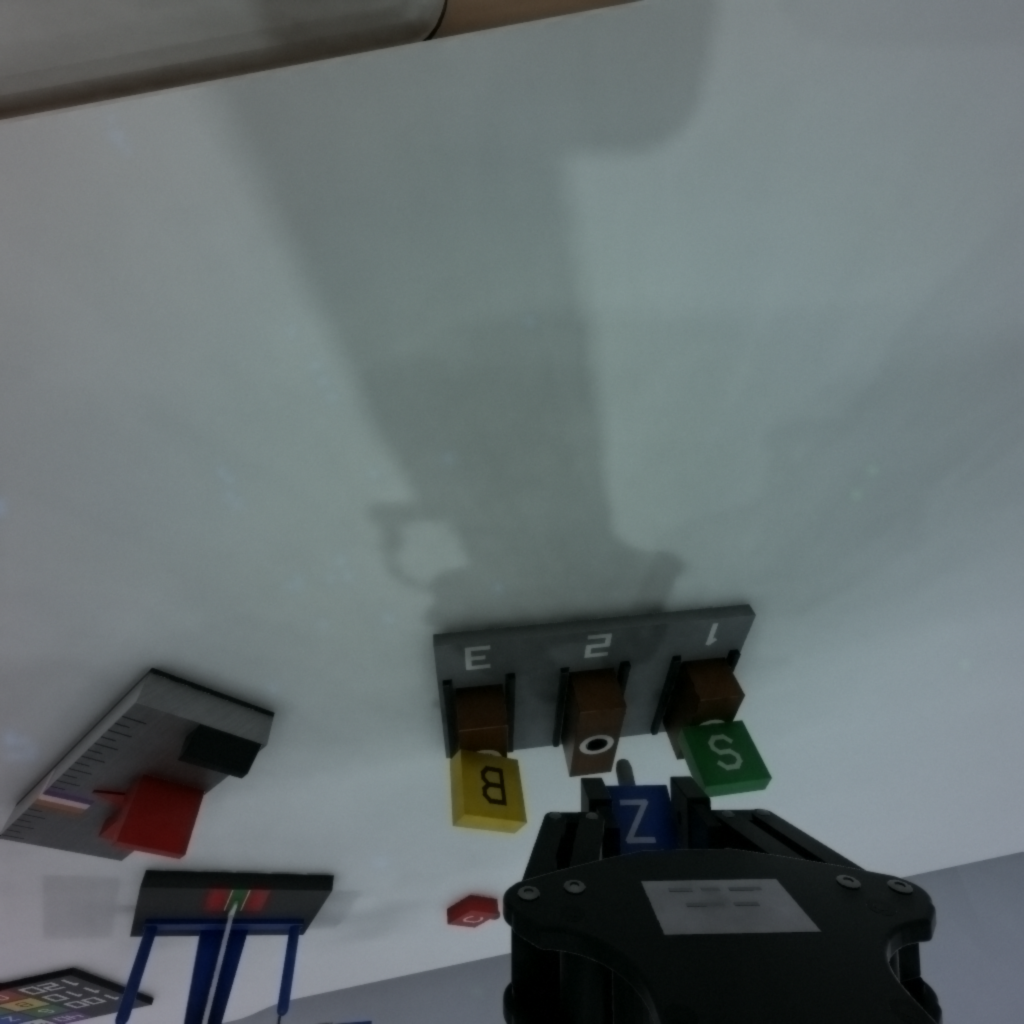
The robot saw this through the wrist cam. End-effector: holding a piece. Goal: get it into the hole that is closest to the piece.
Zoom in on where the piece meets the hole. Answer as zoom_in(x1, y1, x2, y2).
zoom_in(470, 670, 690, 890)
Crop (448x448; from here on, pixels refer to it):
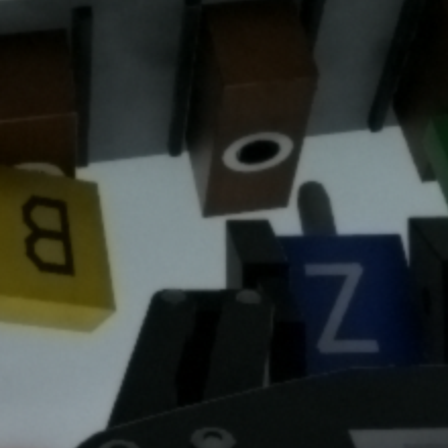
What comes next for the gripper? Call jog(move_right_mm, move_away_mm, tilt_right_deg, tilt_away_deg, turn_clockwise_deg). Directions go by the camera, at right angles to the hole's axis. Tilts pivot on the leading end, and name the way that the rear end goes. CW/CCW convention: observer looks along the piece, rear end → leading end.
jog(-7.7, 7.4, 6, 3, 0)
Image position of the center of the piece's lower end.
(310, 186)
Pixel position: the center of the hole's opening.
(257, 152)
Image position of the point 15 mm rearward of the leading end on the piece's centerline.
(326, 270)
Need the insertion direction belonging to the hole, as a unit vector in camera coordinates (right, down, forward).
[-0.13, -0.60, 0.79]
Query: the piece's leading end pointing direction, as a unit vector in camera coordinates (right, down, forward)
[-0.02, -0.59, 0.81]
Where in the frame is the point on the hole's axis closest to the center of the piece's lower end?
(275, 215)
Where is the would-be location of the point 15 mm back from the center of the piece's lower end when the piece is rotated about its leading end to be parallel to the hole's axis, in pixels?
(336, 270)
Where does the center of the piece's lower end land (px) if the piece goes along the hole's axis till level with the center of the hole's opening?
(291, 123)
